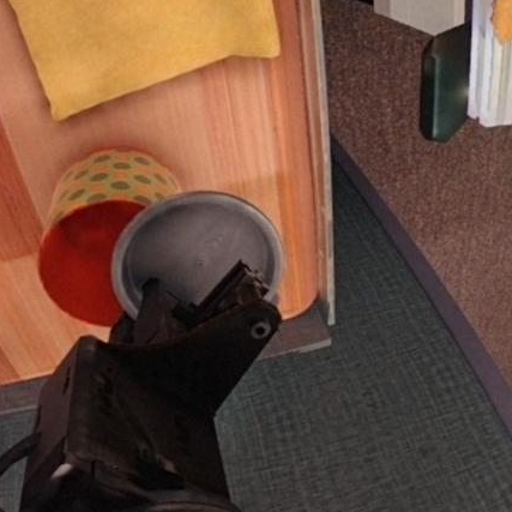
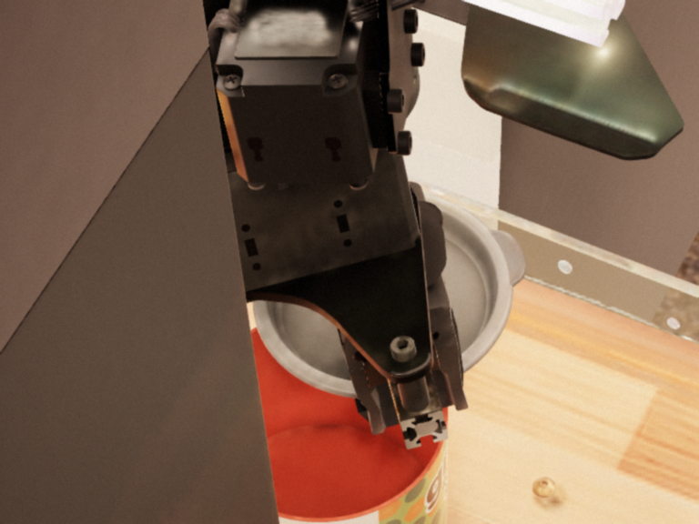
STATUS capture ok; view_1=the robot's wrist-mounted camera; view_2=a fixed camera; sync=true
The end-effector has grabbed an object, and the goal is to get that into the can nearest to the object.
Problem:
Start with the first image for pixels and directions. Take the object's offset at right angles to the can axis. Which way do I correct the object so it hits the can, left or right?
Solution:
left

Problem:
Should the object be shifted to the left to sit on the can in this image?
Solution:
Yes

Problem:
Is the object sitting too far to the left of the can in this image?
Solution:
No

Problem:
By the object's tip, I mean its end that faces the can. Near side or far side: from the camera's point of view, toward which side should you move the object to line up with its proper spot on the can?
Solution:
Far side

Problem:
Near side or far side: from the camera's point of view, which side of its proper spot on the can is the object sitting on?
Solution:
Near side

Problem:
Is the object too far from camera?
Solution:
No

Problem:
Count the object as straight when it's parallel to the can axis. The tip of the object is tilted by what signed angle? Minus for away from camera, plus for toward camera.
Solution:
-4°
